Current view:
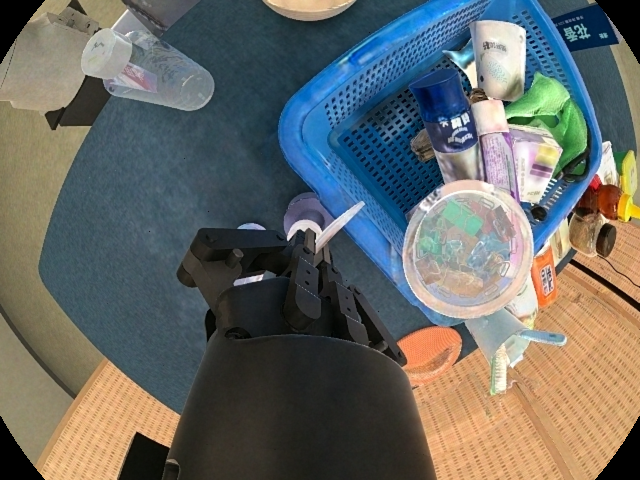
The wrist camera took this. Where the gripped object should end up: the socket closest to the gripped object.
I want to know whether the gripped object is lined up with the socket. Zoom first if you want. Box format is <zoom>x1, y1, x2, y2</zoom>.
<zoom>250, 170, 350, 270</zoom>
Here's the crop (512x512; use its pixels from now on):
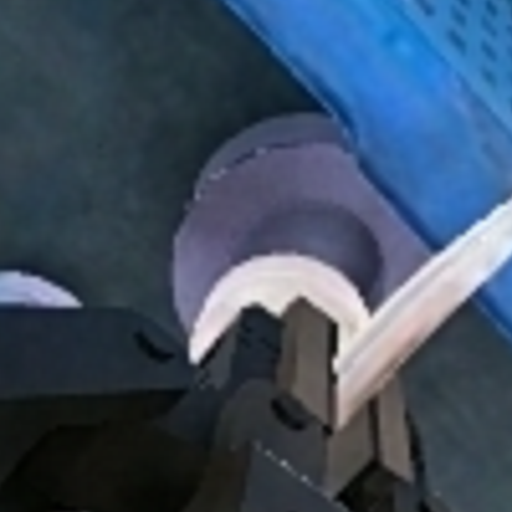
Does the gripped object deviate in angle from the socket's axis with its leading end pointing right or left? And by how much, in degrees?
Unclear from this view: somewhere between 16 degrees left and 12 degrees right. I'd look again from closer, or from another side.
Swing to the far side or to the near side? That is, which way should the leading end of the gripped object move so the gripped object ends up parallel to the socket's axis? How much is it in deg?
Hard to tell from this view: probably between 3 degrees to the near side and 25 degrees to the far side. A closer look or another angle would help.
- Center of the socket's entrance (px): [305, 276]
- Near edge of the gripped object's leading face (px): [287, 252]
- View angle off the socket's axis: 16 degrees
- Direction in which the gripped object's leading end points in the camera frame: [0.03, -0.41, 0.91]
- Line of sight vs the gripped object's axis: 24 degrees
